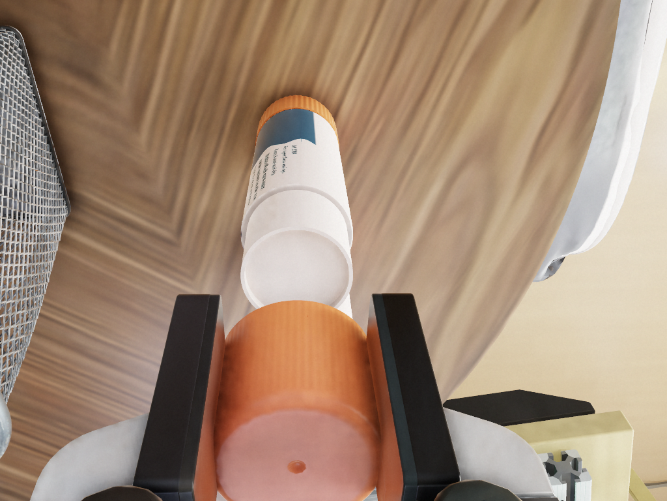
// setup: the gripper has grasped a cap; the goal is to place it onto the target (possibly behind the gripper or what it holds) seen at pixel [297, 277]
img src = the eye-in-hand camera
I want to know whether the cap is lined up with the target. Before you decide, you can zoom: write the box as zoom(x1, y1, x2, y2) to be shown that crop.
zoom(140, 171, 470, 501)
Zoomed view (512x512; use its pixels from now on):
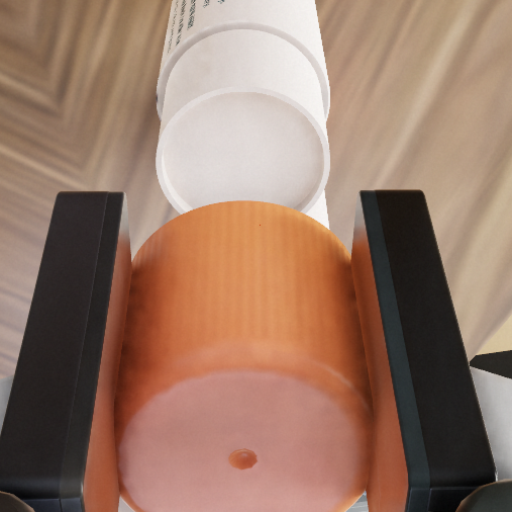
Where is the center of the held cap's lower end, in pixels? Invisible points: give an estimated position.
[243, 297]
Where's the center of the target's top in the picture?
[243, 165]
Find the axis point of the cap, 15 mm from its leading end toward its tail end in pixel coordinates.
[243, 389]
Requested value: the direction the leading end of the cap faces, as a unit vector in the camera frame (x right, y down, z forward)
[-0.05, -0.49, 0.87]
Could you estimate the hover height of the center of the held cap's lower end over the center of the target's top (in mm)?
24.0
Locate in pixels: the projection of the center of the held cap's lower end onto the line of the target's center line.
[243, 271]
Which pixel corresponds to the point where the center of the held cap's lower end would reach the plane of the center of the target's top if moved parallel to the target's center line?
[243, 188]
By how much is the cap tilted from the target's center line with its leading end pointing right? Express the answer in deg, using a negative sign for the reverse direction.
-0.2
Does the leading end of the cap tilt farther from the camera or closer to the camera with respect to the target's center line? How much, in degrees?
0.5° closer
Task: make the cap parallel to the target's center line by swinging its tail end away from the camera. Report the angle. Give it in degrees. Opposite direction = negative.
-0.5
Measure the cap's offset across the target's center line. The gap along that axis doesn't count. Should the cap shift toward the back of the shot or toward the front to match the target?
Toward the front
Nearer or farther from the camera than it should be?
farther
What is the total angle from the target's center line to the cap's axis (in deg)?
0.6
